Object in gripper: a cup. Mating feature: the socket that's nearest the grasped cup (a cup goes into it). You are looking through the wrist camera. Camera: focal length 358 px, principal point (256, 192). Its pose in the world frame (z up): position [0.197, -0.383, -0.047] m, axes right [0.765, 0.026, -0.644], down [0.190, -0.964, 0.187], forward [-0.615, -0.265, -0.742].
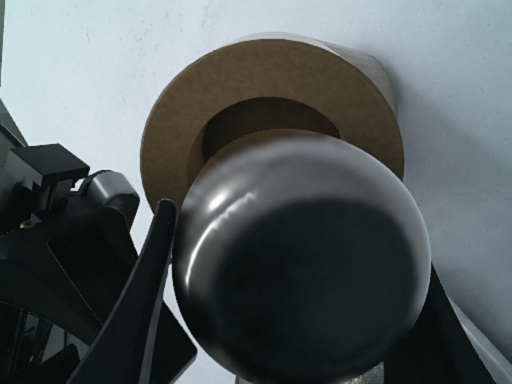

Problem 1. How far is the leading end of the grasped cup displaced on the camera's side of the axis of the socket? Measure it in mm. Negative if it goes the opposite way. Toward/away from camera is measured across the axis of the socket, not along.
-8.5
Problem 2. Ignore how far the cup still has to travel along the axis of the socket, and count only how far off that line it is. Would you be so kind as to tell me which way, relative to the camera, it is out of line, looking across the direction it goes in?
Away from the camera
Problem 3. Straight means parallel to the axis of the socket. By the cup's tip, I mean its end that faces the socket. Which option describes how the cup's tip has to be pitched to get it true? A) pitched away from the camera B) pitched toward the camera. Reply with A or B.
B
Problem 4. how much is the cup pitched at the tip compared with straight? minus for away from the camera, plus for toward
-13°
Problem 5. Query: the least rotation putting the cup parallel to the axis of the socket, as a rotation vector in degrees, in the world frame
[9, -9, -9]
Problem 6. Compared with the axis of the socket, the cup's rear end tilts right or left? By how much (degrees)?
Right, 9°
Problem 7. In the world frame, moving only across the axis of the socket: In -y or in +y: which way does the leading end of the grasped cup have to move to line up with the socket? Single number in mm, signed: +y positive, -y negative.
8.3
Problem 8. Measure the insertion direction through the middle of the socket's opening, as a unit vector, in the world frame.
[-0.59, 0.19, -0.79]
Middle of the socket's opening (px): (268, 181)
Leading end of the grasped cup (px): (272, 209)
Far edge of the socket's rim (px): (265, 249)
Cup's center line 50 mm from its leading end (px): (296, 256)
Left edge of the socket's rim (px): (186, 176)
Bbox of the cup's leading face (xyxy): [190, 127, 349, 282]
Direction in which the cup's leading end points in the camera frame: [-0.10, -0.24, 0.97]
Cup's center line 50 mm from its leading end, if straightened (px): (268, 287)
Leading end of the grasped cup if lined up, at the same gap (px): (268, 191)
